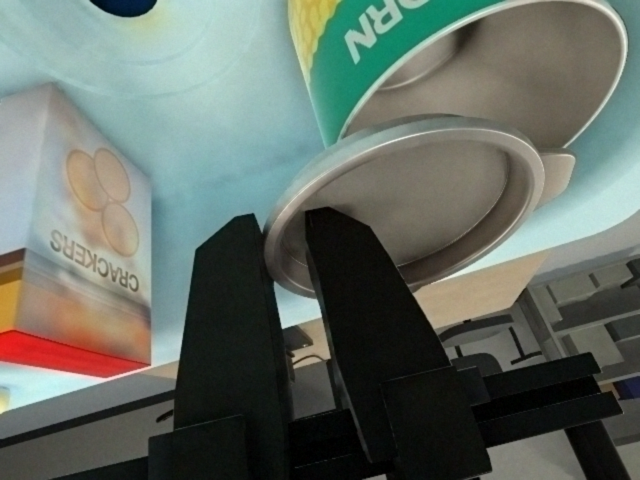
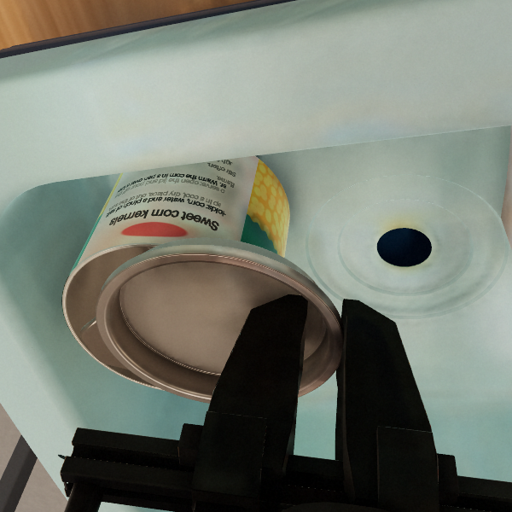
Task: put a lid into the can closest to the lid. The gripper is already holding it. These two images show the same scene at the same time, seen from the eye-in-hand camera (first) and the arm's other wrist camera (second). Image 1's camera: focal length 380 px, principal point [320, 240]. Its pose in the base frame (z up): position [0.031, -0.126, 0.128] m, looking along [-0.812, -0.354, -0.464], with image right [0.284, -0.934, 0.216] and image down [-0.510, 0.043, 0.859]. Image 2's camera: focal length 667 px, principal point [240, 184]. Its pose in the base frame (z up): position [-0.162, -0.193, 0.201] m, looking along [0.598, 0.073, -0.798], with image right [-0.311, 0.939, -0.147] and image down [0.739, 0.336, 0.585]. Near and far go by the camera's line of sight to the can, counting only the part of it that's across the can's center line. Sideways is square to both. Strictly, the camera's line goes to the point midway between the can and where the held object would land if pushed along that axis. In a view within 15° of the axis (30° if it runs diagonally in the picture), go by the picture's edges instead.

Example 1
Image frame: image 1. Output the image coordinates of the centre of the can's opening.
[469, 140]

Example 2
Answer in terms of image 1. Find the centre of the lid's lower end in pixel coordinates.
[390, 208]

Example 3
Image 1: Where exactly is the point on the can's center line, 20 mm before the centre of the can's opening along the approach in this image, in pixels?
[511, 218]

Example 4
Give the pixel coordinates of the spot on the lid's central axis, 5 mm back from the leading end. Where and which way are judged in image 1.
[396, 225]

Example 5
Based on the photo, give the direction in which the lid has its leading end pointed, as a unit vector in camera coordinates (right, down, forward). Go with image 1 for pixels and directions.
[-0.20, -0.82, 0.54]

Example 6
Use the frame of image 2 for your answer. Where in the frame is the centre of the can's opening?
[166, 325]

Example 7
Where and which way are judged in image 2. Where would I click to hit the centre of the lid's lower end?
[223, 310]

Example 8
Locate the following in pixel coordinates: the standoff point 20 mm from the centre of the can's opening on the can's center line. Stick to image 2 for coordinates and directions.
[147, 384]

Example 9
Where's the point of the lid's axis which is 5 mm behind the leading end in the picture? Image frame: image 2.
[220, 326]

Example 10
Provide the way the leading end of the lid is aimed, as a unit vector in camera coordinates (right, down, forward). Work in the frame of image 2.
[0.13, -0.65, 0.75]

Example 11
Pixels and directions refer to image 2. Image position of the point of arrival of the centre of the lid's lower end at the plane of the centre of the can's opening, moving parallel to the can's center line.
[226, 297]

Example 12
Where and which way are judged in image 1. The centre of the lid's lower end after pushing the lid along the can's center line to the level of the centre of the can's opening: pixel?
[384, 192]

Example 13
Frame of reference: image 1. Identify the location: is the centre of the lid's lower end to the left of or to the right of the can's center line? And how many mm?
21 mm left

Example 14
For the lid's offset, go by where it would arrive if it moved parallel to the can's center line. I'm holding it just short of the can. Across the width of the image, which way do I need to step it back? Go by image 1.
To the right.

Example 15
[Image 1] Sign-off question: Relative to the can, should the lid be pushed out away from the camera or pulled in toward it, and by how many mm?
In toward the camera, 5 mm

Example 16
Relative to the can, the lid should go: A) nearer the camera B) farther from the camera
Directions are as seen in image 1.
A

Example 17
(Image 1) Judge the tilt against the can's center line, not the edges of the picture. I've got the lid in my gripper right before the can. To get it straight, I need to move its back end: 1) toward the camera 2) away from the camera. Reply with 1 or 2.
2

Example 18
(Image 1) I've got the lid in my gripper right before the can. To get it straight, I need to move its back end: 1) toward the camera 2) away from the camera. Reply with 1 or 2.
2
